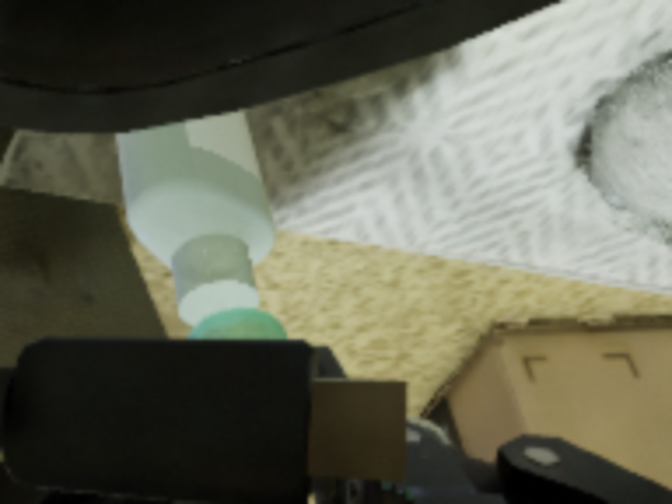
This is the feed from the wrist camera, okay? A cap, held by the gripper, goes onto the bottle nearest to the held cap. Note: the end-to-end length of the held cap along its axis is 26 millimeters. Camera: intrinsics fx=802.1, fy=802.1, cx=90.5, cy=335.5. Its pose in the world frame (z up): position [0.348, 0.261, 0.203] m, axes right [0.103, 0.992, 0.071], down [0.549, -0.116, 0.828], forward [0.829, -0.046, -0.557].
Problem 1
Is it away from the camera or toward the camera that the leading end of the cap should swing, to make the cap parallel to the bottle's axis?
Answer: Toward

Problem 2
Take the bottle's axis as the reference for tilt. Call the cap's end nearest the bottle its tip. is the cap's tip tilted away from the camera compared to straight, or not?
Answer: yes

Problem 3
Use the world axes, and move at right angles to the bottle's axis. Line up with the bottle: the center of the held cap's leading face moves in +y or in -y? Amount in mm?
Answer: -y, 3.1 mm

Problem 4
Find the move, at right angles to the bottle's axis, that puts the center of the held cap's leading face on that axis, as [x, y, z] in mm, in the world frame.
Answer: [-8.2, -3.1, 0.0]

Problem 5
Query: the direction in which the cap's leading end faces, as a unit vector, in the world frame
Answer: [0.24, 0.04, -0.97]

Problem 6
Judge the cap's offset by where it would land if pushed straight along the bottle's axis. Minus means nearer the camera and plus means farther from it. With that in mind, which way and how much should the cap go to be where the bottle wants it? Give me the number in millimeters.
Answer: -8.5 mm

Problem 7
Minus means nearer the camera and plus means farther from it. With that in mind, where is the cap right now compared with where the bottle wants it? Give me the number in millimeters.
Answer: +8.5 mm
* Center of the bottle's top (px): x=218, y=305
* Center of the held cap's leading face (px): x=235, y=345
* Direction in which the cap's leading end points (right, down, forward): [0.00, -0.67, 0.74]
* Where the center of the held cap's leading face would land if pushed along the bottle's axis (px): x=231, y=325
